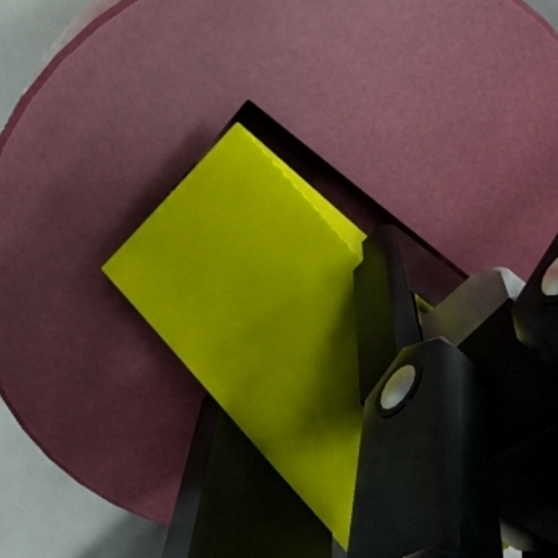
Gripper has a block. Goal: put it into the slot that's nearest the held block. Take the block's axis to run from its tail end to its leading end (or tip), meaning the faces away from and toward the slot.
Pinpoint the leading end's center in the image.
[327, 327]

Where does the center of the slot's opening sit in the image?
[333, 285]

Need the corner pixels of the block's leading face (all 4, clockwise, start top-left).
[237, 120], [533, 382], [399, 493], [99, 266]

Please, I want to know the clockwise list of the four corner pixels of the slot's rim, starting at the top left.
[248, 98], [512, 310], [399, 431], [116, 254]

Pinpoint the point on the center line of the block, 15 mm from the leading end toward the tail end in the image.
[326, 384]

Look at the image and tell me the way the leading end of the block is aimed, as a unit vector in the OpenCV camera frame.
[-0.06, -0.38, 0.92]

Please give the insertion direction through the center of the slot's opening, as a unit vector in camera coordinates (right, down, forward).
[-0.27, -0.39, 0.88]

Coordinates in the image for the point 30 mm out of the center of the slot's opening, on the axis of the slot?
[382, 388]

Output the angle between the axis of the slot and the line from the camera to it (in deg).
30.2

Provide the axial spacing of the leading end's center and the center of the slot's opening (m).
0.013

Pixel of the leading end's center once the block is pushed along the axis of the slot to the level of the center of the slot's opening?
[311, 288]

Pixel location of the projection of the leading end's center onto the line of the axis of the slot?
[351, 323]

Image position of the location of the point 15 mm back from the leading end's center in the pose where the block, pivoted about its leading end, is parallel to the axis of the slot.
[350, 383]

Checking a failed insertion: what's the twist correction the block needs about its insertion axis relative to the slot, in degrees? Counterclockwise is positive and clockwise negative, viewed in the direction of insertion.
1.5°

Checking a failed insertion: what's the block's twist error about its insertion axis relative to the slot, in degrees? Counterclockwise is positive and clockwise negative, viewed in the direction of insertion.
-1.5°

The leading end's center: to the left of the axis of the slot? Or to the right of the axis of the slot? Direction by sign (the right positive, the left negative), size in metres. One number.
-0.004

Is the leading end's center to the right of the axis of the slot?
No

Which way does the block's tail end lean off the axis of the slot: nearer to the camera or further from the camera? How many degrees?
5.3 degrees nearer

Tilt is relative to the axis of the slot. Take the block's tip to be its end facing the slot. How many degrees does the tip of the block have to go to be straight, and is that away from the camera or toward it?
5.3°, toward the camera

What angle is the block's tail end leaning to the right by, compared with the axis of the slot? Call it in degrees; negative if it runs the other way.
-11.6
